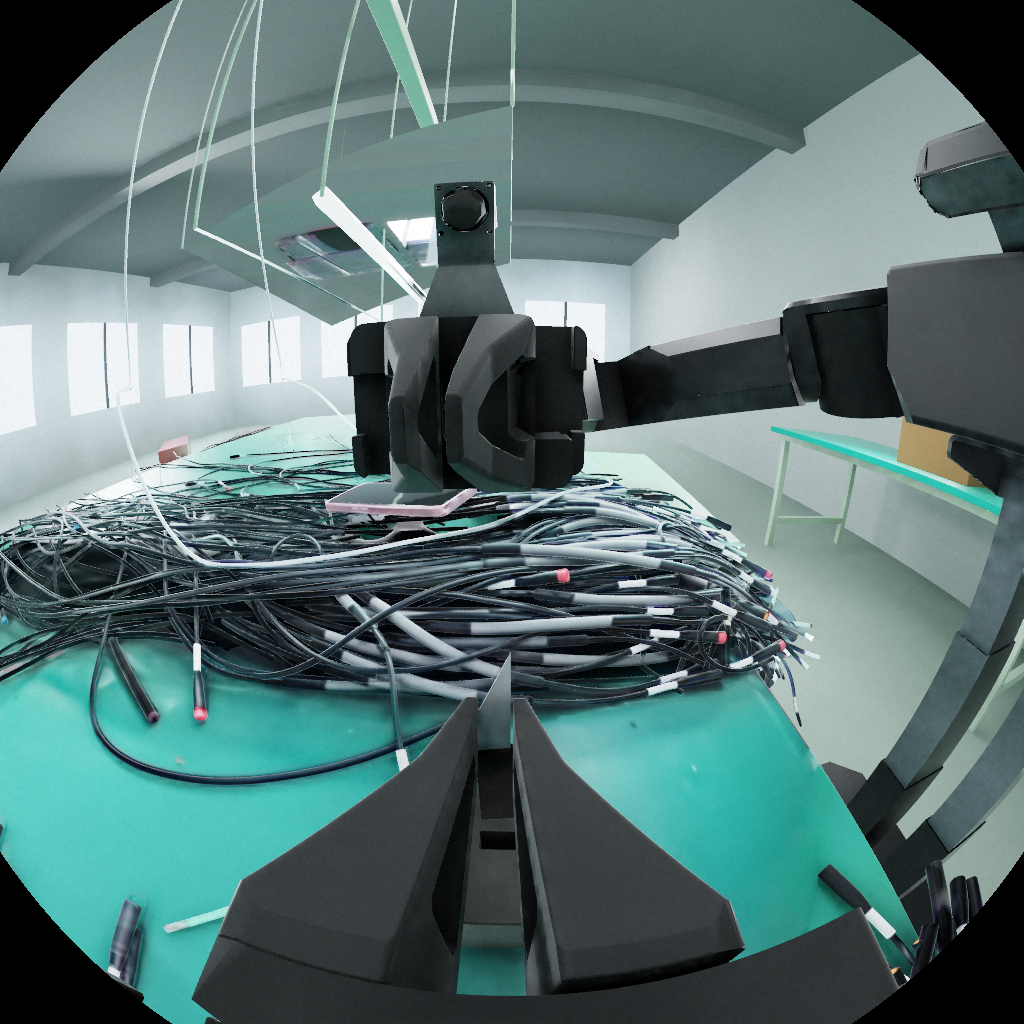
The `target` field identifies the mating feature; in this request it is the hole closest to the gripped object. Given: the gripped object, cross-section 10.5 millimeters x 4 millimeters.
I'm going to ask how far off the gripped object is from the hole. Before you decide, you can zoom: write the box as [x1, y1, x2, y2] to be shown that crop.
[410, 710, 610, 910]
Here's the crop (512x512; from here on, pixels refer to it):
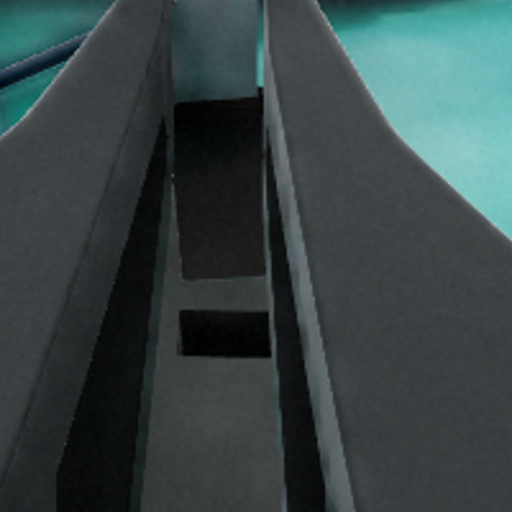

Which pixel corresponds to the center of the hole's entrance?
[230, 333]

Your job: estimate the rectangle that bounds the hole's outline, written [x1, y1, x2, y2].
[176, 309, 283, 357]

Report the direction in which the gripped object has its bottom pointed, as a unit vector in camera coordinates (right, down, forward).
[0.00, 0.96, 0.28]

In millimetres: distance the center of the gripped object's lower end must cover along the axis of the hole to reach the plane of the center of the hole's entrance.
26.1 mm

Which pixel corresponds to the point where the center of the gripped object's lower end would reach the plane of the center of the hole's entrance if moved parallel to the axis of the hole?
[228, 358]

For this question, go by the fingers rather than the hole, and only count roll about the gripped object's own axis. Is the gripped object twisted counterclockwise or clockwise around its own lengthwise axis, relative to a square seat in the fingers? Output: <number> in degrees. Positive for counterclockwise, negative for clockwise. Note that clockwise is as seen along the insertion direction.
6

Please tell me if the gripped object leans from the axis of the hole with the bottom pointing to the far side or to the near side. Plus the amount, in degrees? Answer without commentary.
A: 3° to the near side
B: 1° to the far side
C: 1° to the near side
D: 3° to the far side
A

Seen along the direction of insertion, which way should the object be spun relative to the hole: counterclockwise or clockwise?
It should be spun clockwise.

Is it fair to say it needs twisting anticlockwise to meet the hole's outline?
No

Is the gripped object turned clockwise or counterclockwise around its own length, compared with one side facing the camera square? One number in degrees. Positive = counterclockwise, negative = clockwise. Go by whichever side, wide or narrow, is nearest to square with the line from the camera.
4

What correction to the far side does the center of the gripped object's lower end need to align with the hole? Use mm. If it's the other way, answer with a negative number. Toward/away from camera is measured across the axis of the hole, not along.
4.1

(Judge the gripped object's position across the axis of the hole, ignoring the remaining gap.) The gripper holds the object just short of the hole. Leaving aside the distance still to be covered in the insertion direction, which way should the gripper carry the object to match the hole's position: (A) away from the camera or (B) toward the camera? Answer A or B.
A
